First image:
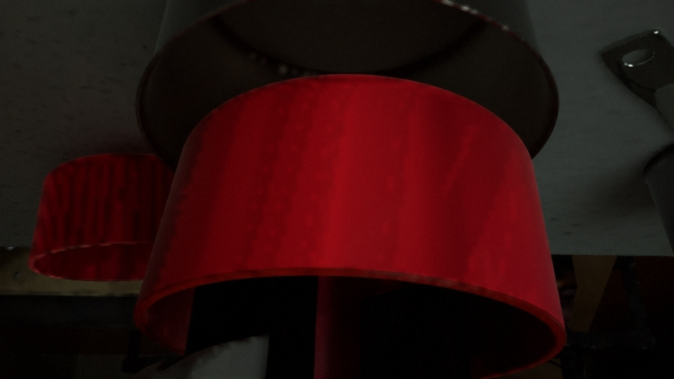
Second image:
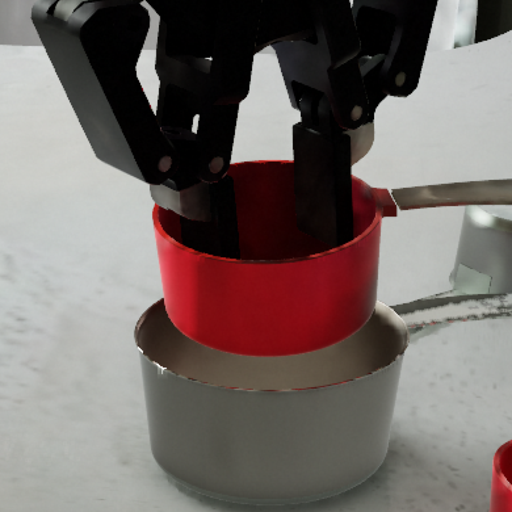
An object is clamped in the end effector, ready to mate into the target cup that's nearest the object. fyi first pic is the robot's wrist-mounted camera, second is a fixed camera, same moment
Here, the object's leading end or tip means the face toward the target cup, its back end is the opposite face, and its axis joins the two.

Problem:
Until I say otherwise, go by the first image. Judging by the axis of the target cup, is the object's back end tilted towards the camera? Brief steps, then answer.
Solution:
Leading end at (355, 169)
30 mm back along its center line: (348, 312)
If it were straight, that would be at (358, 314)
The difference has a component of 1.6 px towards the camera
At about 1.43 px/mm, that's 1.6 / 1.43 = 1.1 mm
Its back end leans asin(1.1 / 30) = 2° that way, so its leading end points away from the camera
Answer: yes
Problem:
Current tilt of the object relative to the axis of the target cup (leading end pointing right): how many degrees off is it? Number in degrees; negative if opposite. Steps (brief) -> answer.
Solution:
Leading end at (355, 169)
30 mm back along its center line: (348, 312)
If it were straight, that would be at (358, 314)
The difference has a component of 9.8 px left
At about 5.48 px/mm, that's 9.8 / 5.48 = 1.8 mm
Its back end leans asin(1.8 / 30) = 3° that way, so its leading end points right
Answer: 3
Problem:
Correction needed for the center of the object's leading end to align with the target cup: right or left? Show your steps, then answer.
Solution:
Leading end at (355, 169), target cup at (350, 138)
Gap along the axis ≈ 7.6 mm
Pushed straight in, it lands at (355, 137)
Its miss has a component of 4.8 px right
Scale that way ≈ 4.77 px/mm
Offset = 4.8 / 4.77 = 1.0 mm
Answer: left
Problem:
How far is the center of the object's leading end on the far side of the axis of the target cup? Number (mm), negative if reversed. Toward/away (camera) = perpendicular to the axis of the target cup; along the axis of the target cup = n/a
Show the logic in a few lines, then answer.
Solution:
The first image: leading end at (355, 169), target cup at (350, 138)
The second image: leading end at (270, 309), target cup at (271, 331)
Let g be the gap along the axis, d the offset away from the first image's camera, and s the offset to the right in the first image
s ≈ 1.0 mm
In the first image it looks 6.4 mm out along the axis: 0.86 g + 0.51 d = 6.4
In the second image it looks -0.3 mm across the axis (right is positive): 1.0 d + 0.01 s = -0.3
Solving: g = 7.6 mm, d = -0.3 mm
Answer: -0.3
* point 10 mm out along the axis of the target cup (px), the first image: (350, 180)
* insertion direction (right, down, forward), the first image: [0.00, -0.90, 0.44]
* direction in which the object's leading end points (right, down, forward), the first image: [0.06, -0.88, 0.47]
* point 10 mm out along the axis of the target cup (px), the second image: (271, 303)
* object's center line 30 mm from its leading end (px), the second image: (268, 225)
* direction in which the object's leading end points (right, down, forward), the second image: [0.07, 0.85, 0.52]
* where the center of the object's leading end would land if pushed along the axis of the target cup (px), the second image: (270, 330)
